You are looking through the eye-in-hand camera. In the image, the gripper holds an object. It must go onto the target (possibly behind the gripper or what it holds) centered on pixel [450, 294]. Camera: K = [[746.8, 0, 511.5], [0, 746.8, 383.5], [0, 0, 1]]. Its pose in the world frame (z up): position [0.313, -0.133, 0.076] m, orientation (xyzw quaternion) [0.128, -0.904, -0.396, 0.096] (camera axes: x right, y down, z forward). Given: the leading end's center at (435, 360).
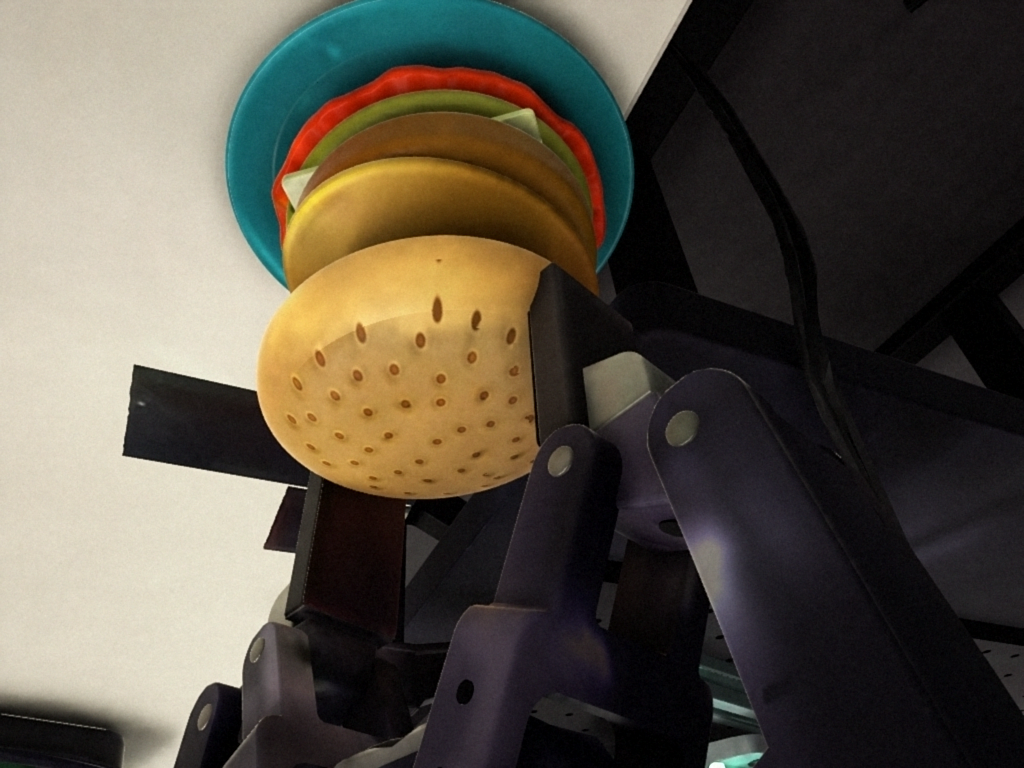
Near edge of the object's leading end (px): (432, 230)
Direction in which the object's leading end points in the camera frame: [-0.14, -0.78, 0.61]
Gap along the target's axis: 16.5 mm
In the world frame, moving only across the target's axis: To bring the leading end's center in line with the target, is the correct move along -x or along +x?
-x
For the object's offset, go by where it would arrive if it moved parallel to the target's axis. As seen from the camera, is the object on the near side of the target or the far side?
far
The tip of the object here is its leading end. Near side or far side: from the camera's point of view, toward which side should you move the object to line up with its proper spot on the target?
Near side
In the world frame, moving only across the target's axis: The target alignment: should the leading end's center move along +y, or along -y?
-y
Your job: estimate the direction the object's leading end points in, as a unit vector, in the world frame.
[0.09, -0.04, -1.00]
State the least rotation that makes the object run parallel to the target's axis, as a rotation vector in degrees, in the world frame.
[2, 5, 0]
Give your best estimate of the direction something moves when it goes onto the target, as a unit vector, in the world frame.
[0.00, 0.00, -1.00]
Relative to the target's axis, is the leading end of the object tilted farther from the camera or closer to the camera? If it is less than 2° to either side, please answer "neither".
Closer
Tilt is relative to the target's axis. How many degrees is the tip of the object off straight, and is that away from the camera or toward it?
3°, toward the camera
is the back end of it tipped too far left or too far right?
right
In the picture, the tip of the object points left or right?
left
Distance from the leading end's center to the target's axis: 4.7 mm
